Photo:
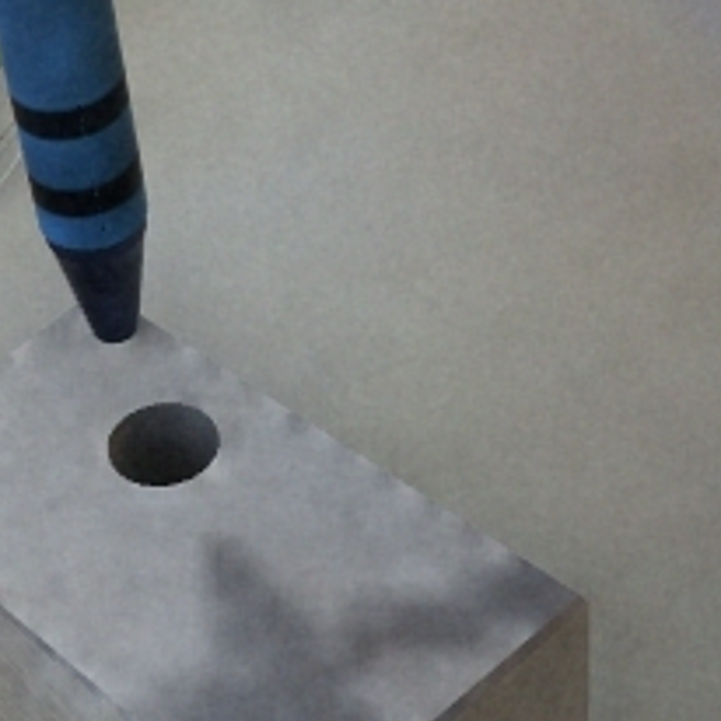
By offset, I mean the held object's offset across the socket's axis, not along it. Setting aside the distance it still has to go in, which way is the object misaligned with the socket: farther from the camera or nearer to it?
Farther
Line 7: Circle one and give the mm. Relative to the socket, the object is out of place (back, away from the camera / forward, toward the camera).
Back, away from the camera, 2.0 mm
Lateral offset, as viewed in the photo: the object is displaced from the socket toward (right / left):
Left
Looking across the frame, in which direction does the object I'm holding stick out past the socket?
To the left.
